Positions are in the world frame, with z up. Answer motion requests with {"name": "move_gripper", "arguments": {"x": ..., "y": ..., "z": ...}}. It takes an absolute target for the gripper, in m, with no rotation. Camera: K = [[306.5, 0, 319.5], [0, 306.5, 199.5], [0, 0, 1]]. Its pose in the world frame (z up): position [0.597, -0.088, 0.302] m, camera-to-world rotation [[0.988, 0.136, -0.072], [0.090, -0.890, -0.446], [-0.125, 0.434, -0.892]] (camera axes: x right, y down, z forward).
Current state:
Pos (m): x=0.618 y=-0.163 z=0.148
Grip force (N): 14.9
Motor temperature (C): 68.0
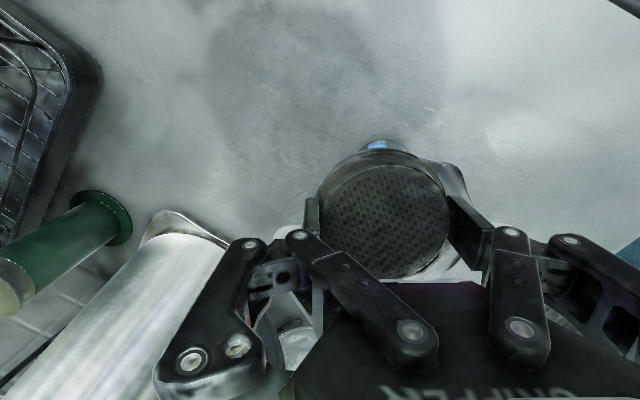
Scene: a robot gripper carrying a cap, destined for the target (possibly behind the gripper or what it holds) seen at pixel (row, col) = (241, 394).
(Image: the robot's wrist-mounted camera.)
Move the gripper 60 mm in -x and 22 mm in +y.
{"name": "move_gripper", "arguments": {"x": 0.558, "y": -0.141, "z": 0.148}}
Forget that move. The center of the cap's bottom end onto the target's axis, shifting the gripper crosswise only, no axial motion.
{"name": "move_gripper", "arguments": {"x": 0.634, "y": -0.189, "z": 0.148}}
